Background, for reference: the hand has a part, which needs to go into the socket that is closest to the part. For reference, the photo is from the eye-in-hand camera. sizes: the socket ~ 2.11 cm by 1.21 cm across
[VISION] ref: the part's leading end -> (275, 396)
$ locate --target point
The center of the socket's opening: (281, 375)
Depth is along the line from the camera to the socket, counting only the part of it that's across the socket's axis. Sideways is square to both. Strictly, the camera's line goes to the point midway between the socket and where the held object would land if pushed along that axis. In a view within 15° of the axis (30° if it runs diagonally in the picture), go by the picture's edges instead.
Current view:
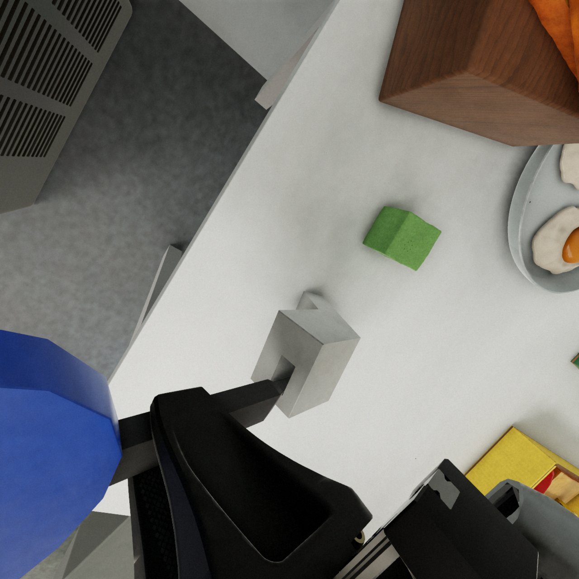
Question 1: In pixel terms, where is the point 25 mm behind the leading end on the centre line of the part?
(241, 408)

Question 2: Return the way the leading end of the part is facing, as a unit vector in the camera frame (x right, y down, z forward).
[0.63, 0.04, 0.78]

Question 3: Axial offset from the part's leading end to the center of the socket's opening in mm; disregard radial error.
14.0 mm

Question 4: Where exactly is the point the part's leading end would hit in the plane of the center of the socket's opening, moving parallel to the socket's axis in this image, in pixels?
(291, 390)

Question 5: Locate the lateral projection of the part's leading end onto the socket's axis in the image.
(265, 379)

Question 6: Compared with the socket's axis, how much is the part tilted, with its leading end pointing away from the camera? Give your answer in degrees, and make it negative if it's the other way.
0.9

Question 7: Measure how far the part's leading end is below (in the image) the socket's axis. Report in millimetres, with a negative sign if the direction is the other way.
10.1

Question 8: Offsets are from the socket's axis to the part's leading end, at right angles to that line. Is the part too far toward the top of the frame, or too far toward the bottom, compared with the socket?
Too far toward the bottom

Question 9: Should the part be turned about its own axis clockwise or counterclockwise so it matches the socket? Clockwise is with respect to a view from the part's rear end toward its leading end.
Counterclockwise

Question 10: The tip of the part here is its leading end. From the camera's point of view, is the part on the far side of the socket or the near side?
The near side
